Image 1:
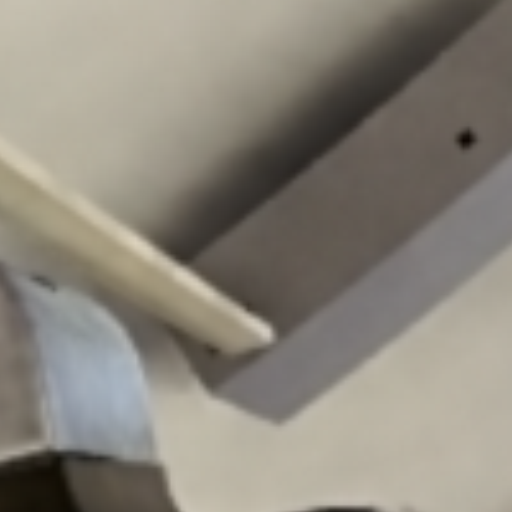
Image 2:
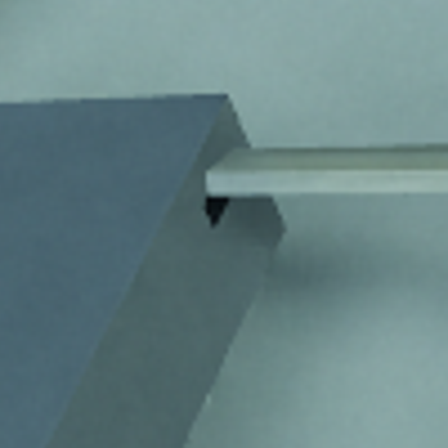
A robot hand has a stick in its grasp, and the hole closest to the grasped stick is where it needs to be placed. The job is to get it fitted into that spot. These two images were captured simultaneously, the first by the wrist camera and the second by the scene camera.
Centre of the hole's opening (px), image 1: (230, 330)
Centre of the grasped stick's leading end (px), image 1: (249, 341)
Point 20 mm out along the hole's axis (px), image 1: (190, 305)
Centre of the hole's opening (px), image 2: (222, 189)
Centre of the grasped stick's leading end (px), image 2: (221, 172)
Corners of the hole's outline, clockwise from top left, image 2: (231, 149), (242, 174), (214, 230), (203, 205)
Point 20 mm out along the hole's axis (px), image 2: (418, 186)
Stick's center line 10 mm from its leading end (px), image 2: (318, 171)
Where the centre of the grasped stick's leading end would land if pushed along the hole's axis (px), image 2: (204, 172)
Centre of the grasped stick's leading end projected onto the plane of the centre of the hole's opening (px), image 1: (252, 343)

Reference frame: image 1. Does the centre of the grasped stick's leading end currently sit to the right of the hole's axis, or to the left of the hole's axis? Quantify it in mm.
2.7 mm right

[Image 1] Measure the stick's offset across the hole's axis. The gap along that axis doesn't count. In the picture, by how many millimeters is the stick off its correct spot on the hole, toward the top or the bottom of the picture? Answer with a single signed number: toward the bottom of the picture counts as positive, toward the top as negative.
+2.7 mm

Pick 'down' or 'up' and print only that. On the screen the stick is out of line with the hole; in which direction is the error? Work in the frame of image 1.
down

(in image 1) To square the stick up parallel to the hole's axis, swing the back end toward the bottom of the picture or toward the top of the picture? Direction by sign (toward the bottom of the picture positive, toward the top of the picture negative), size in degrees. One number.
0

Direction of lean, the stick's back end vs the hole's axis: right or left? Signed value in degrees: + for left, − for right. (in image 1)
-1

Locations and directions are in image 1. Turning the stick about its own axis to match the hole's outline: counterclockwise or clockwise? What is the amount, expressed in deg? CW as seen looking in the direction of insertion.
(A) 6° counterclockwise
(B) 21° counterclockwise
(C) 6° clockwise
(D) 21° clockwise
B

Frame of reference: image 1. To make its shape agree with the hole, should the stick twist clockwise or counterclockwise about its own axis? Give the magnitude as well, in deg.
21° counterclockwise
